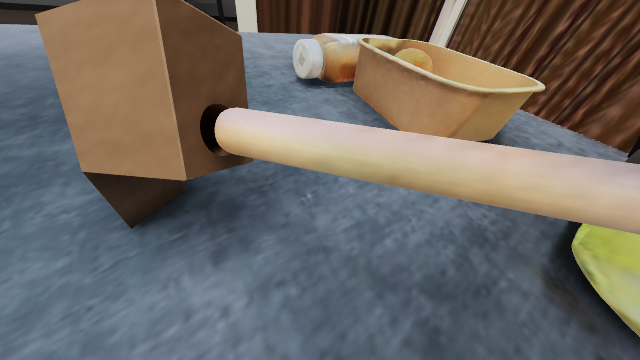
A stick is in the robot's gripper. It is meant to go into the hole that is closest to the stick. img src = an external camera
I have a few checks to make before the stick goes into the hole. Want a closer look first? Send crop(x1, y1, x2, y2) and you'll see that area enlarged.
crop(160, 30, 370, 240)
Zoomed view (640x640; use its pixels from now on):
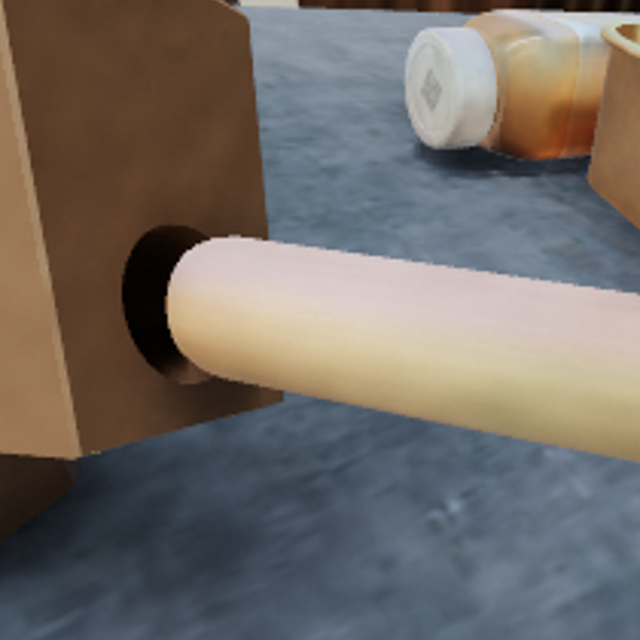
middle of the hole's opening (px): (188, 305)
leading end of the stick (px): (198, 303)
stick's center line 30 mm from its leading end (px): (453, 346)
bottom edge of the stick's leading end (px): (197, 361)
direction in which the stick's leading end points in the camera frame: [-0.95, -0.20, 0.23]
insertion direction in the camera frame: [-0.95, -0.07, 0.30]
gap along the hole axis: 1.3 mm
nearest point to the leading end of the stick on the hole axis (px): (198, 305)
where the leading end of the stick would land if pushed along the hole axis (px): (188, 303)

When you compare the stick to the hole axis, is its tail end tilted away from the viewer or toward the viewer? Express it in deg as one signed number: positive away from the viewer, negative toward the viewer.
2

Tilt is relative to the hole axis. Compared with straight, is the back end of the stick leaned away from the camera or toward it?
Away from the camera

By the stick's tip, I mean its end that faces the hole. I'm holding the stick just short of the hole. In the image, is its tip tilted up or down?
Up

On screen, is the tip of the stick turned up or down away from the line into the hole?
up
